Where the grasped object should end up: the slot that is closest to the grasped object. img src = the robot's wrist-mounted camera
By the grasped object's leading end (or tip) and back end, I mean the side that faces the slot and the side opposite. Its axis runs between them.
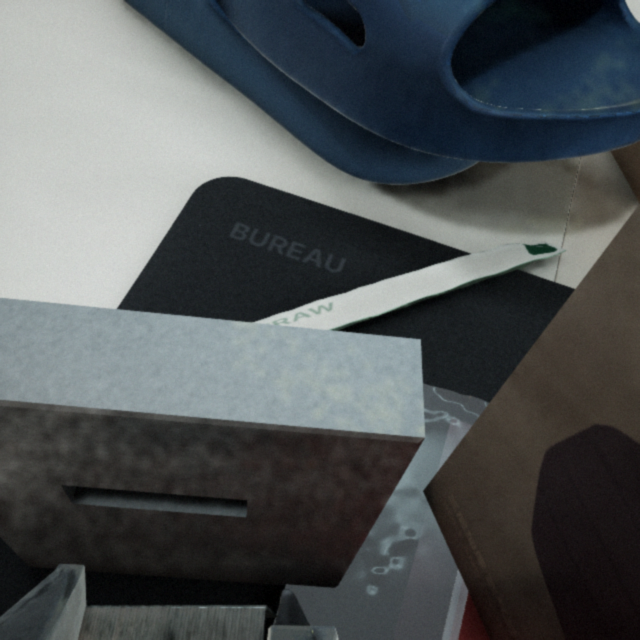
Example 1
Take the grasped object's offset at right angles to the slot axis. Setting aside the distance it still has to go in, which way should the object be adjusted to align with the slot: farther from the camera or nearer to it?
Farther
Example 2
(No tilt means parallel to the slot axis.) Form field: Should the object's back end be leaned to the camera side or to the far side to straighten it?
The back end should be leaned 2° to the far side.
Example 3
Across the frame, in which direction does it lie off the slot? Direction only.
right
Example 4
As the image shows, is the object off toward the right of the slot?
Yes
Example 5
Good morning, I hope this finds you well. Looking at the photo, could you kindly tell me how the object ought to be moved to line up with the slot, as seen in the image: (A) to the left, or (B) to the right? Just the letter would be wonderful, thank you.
A
